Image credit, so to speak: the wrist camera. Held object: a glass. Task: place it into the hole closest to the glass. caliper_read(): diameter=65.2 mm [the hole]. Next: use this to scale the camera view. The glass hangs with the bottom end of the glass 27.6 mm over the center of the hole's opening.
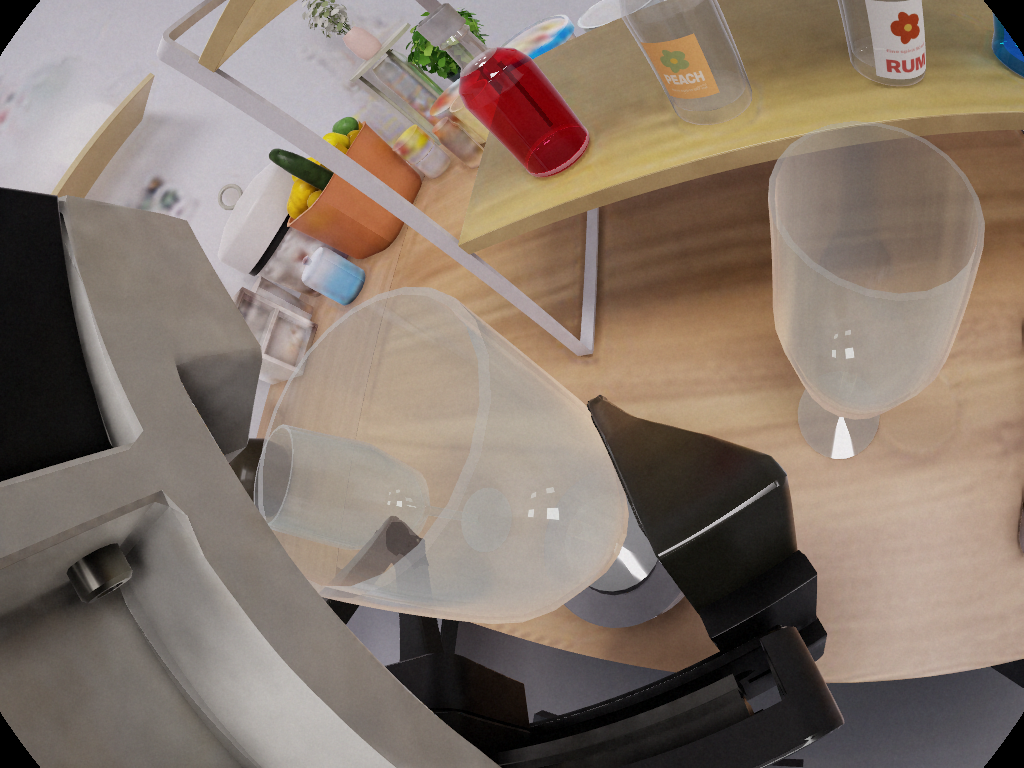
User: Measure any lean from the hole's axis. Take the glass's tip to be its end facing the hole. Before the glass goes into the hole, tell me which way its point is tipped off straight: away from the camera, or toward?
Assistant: Away
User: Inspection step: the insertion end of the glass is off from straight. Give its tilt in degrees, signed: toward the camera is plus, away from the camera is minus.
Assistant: -9°
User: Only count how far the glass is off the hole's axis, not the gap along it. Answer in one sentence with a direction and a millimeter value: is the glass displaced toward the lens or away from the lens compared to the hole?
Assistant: It is displaced 11.0 mm toward the lens.
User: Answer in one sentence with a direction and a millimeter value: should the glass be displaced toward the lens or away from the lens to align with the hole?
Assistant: It should be displaced 11.0 mm away from the lens.
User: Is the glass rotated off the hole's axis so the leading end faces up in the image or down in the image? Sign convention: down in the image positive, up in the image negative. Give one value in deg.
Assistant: +4
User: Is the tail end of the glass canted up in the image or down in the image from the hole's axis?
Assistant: Up
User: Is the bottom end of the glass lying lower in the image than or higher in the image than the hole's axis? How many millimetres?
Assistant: 3.1 mm higher
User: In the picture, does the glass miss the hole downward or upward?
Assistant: It misses upward in the picture.
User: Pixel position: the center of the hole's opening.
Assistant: (613, 546)
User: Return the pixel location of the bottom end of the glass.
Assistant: (612, 541)
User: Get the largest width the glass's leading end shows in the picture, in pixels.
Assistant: 100
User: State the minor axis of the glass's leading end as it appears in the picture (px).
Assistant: 94
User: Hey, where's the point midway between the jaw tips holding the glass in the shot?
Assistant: (494, 477)
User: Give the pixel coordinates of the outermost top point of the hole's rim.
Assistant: (615, 498)
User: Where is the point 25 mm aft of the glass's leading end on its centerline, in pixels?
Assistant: (600, 537)
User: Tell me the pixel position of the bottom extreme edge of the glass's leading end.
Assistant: (607, 591)
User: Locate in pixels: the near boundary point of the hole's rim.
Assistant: (660, 547)
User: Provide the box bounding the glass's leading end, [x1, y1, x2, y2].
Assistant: [564, 493, 661, 591]
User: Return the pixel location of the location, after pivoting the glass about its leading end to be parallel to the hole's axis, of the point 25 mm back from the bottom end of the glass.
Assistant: (593, 541)
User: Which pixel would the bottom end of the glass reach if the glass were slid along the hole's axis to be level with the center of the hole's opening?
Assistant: (628, 542)
